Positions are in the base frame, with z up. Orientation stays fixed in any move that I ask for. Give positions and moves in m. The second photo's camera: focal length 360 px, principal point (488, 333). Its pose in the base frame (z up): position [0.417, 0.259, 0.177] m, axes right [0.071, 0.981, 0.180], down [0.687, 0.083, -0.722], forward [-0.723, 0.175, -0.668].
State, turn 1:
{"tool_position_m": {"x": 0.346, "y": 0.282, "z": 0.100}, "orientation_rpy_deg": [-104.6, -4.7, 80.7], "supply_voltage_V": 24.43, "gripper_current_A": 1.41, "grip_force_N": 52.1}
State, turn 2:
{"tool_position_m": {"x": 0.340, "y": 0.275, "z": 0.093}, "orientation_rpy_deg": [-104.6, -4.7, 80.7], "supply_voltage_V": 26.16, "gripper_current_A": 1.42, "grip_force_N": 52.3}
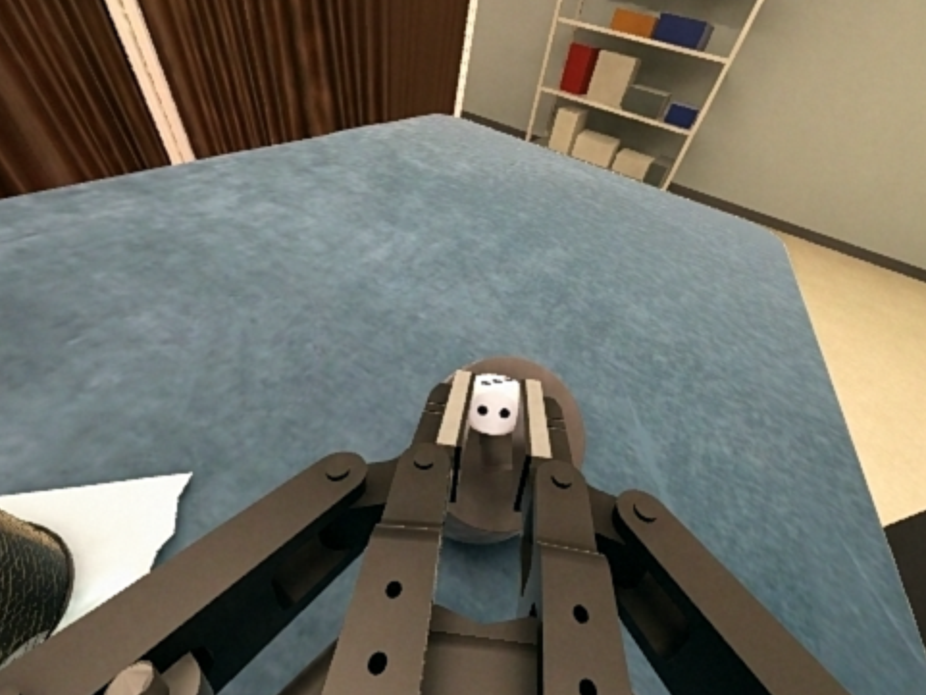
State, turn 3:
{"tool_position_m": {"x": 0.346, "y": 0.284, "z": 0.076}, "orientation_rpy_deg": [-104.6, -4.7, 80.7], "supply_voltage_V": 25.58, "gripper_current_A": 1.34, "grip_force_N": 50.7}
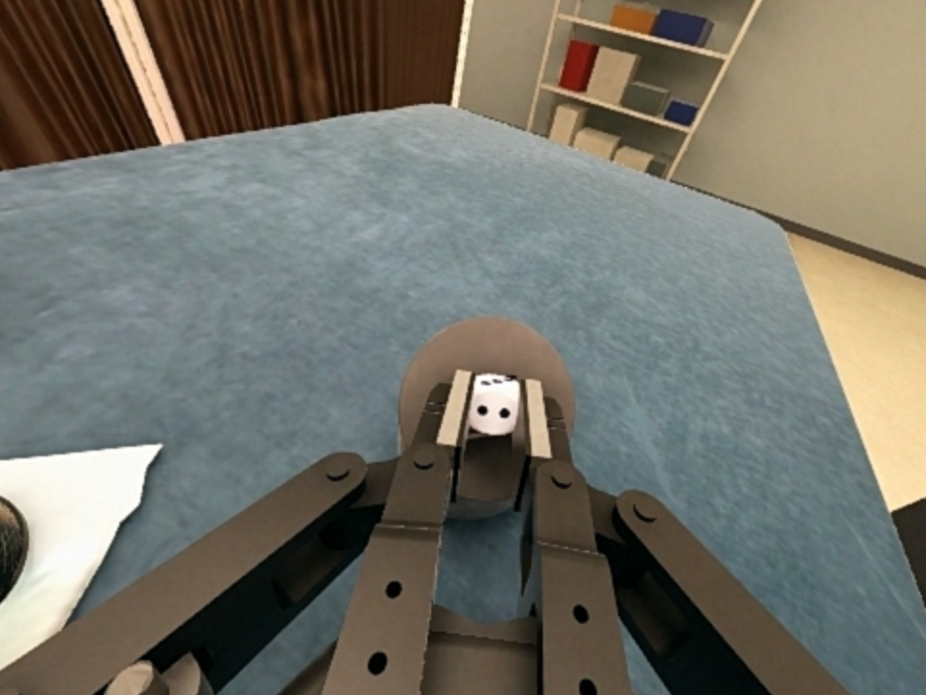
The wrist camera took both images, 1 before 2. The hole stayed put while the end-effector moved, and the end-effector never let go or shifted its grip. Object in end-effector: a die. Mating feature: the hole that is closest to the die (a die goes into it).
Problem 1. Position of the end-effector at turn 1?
{"x": 0.346, "y": 0.282, "z": 0.100}
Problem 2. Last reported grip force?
50.7 N
